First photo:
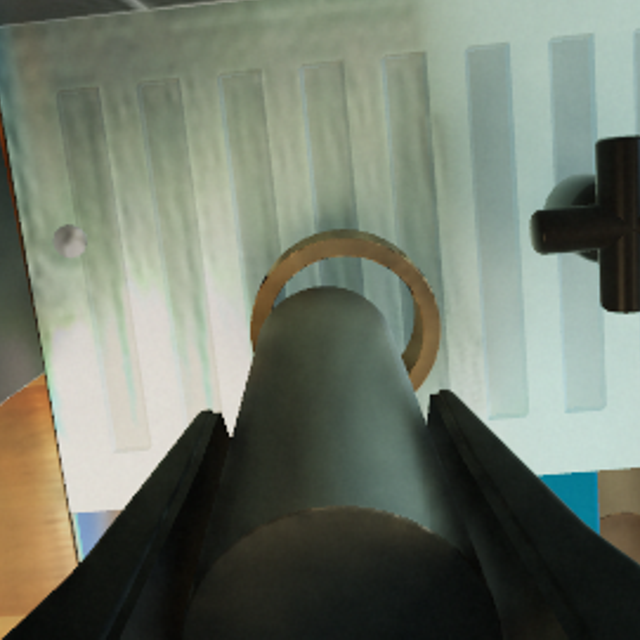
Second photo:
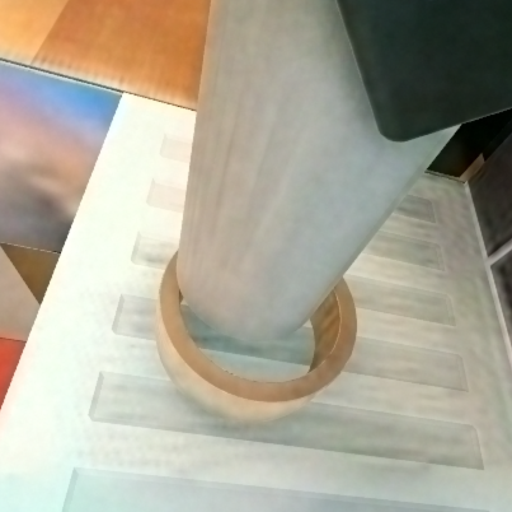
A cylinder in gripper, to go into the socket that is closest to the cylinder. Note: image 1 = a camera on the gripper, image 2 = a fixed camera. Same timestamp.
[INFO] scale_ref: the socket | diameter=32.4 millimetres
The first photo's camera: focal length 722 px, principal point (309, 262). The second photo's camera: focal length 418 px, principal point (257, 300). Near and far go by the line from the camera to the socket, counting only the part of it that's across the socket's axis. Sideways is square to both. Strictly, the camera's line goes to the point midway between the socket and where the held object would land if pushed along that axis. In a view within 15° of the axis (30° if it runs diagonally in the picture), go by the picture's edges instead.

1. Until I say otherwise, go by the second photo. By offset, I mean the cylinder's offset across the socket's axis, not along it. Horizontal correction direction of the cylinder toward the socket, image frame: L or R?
R
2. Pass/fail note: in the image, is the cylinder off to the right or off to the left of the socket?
Off to the left
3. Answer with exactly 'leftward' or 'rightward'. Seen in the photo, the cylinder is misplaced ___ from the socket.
leftward
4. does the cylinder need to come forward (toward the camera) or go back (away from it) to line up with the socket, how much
forward, 3.3 mm
